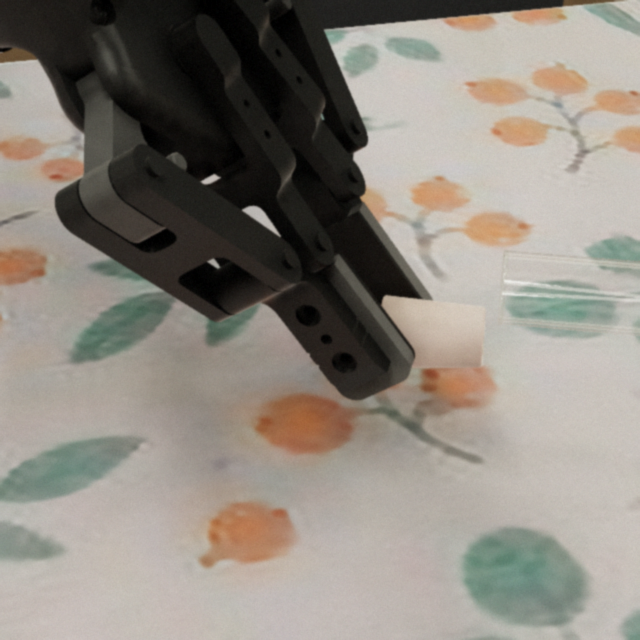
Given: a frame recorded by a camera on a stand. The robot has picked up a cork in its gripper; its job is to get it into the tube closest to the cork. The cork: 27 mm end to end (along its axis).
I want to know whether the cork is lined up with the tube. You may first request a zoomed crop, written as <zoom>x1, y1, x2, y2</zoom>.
<zoom>360, 200, 620, 460</zoom>
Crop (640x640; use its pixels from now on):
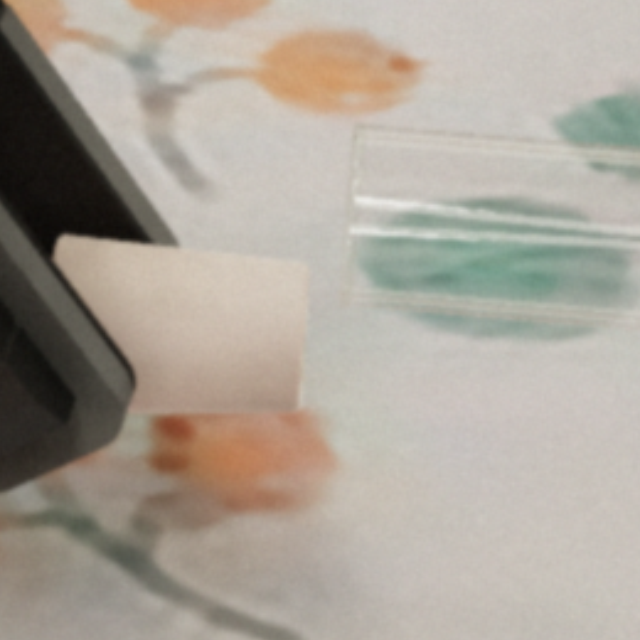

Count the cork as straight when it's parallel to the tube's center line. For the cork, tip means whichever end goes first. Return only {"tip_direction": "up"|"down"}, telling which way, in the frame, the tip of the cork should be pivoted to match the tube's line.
{"tip_direction": "down"}

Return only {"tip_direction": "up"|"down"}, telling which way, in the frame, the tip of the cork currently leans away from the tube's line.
{"tip_direction": "up"}
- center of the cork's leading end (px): (305, 337)
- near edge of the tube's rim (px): (347, 213)
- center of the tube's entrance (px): (346, 214)
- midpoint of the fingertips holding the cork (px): (48, 333)
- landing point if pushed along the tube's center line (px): (336, 340)
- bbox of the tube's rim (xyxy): [339, 134, 353, 294]

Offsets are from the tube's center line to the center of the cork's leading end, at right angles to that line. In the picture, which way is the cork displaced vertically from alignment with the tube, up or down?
Down

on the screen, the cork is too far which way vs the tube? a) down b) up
a

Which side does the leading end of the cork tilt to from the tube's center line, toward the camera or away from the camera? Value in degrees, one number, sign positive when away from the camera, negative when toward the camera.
-1
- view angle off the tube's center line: 89 degrees
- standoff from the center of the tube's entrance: 3.3 mm
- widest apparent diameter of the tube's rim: 161 px
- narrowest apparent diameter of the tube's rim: 3 px
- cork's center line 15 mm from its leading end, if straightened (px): (165, 325)
